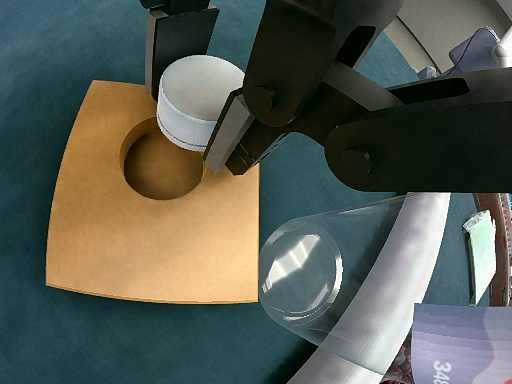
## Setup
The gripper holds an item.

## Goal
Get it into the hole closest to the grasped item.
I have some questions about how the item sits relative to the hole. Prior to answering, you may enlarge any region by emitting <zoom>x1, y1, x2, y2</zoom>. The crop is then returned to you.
<zoom>60, 10, 290, 240</zoom>
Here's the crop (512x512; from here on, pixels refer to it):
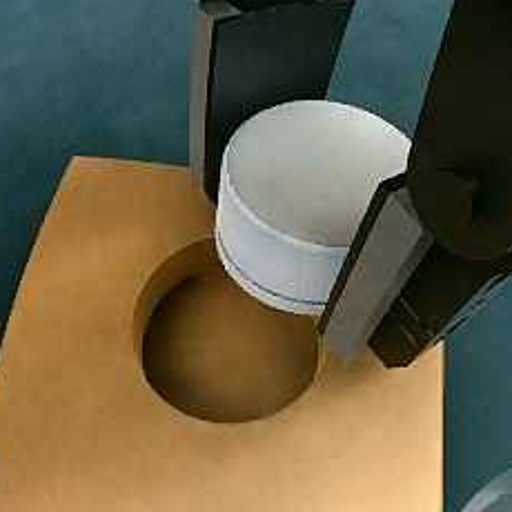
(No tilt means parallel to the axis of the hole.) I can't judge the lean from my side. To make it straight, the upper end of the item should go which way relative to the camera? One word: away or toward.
toward
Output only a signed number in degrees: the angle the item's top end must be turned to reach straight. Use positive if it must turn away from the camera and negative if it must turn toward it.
-4.1
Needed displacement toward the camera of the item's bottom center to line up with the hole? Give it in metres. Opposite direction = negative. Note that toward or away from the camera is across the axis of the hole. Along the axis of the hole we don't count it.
0.0162
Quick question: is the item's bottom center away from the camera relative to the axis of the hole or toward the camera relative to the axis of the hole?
away
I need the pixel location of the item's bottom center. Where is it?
(309, 234)
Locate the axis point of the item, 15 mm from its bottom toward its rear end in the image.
(328, 173)
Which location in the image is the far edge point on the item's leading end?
(323, 170)
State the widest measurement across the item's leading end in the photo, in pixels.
185 px
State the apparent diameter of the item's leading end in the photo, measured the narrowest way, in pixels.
147 px
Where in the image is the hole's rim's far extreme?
(251, 237)
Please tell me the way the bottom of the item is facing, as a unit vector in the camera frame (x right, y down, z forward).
[-0.39, 0.32, 0.87]
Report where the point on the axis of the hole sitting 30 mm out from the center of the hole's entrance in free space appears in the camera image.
(240, 215)
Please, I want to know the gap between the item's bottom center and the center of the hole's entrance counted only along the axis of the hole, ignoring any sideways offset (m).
0.0058 m
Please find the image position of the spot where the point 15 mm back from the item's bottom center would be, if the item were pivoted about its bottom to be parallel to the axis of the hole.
(328, 179)
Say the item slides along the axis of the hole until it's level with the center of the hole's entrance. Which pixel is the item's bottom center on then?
(303, 251)
